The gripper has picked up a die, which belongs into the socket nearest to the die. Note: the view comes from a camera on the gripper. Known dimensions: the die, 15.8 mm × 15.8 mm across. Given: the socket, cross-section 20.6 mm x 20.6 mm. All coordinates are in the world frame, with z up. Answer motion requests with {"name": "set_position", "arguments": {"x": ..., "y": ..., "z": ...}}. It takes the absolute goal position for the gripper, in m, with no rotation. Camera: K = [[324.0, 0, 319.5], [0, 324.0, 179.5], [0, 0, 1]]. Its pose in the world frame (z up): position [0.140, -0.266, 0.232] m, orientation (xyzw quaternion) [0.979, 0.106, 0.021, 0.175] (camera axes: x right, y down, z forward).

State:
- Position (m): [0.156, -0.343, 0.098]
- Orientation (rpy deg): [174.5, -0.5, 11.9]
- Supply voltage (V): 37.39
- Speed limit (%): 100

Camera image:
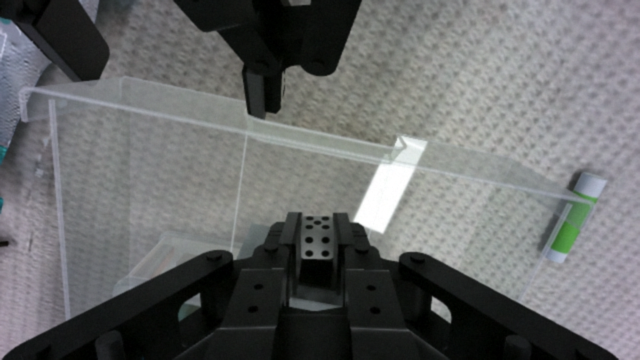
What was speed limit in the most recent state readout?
100%
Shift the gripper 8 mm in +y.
{"name": "set_position", "arguments": {"x": 0.156, "y": -0.335, "z": 0.098}}
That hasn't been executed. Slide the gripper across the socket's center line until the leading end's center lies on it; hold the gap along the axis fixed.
{"name": "set_position", "arguments": {"x": 0.156, "y": -0.343, "z": 0.104}}
